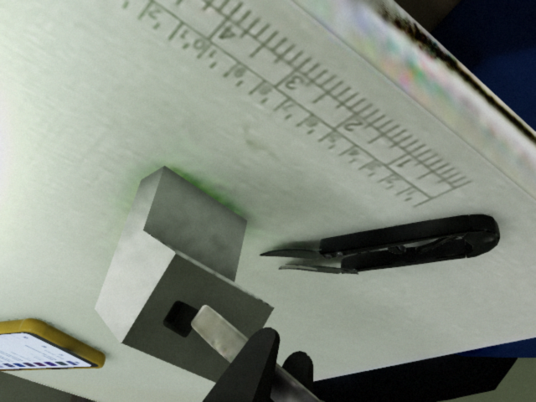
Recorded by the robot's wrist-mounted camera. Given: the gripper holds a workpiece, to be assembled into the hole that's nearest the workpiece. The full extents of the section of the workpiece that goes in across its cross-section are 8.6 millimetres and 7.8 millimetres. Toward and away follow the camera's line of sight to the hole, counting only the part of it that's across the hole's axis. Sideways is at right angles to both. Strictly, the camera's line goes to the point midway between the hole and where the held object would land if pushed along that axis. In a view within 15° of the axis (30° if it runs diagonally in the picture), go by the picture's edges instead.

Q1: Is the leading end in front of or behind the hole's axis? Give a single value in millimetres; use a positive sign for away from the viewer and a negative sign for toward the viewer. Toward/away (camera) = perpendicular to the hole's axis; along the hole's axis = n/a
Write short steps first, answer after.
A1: Leading end at (199, 315), hole at (181, 318)
Gap along the axis ≈ 14.8 mm
Pushed straight in, it lands at (180, 299)
Its miss has a component of 14.0 px toward the viewer
Scale that way ≈ 2.71 px/mm
Offset = 14.0 / 2.71 = 5.2 mm
=> -5.2
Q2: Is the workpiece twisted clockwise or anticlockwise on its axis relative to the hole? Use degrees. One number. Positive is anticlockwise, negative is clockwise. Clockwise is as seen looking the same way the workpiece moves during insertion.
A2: -7
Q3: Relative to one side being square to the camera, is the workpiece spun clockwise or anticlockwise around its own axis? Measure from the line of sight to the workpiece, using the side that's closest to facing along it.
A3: Anticlockwise
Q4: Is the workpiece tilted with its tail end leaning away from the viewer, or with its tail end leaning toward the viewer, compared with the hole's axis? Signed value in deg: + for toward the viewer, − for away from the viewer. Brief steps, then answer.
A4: Leading end at (199, 315)
50 mm back along its center line: (293, 397)
If it were straight, that would be at (296, 397)
The difference has a component of 2.6 px toward the viewer
At about 3.39 px/mm, that's 2.6 / 3.39 = 0.8 mm
Its tail end leans asin(0.8 / 50) = 1° that way, so its leading end points away from the viewer
=> +1
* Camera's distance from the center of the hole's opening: 17.8 cm
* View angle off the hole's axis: 32 deg
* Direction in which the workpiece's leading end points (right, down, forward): [-0.51, -0.17, 0.85]
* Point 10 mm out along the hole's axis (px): (194, 330)
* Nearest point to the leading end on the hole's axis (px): (200, 336)
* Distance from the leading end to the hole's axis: 6.7 mm
